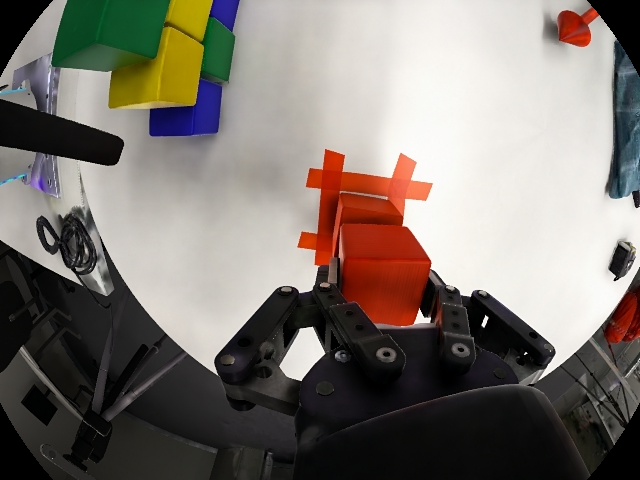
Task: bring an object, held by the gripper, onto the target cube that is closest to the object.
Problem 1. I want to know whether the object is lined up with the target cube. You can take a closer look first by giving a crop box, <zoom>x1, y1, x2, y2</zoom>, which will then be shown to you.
<zoom>330, 180, 460, 310</zoom>
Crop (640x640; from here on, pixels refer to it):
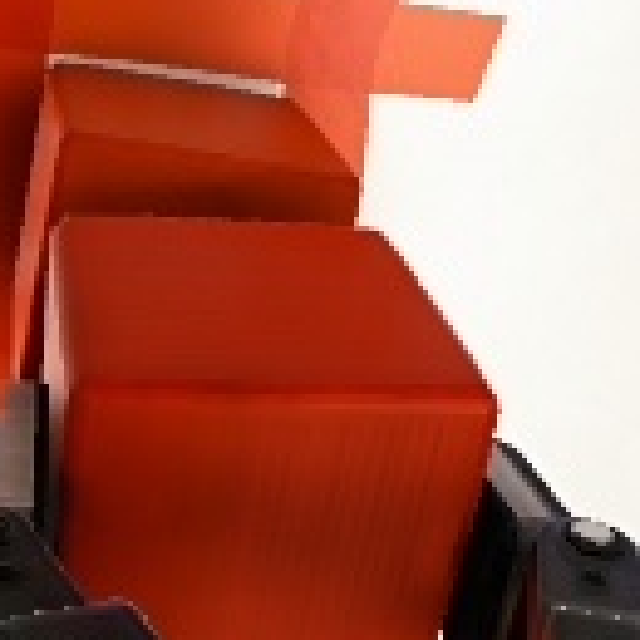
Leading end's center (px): x=207, y=371
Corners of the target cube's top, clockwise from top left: x=61, y=130, x=370, y=181, x=293, y=452, x=11, y=415
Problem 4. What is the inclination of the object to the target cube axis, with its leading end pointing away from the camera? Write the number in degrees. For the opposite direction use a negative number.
0
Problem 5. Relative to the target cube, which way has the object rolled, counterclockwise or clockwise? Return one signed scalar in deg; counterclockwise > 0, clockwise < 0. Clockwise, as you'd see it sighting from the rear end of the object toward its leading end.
7
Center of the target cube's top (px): x=187, y=302
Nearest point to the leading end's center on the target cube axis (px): x=198, y=339
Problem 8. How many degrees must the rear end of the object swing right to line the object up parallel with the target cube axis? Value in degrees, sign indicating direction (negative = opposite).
0
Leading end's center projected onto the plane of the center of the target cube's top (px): x=196, y=332
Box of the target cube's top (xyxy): [11, 130, 370, 452]
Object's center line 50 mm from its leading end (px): x=261, y=576
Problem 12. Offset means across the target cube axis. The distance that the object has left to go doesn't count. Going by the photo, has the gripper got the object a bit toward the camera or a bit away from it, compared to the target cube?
A bit away from the camera, 5.6 mm.
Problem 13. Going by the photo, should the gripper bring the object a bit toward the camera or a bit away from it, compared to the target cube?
A bit toward the camera, 5.6 mm.
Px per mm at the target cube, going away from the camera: 5.7
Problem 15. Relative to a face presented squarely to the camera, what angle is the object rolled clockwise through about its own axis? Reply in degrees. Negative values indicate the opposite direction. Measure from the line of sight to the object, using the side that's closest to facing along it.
20
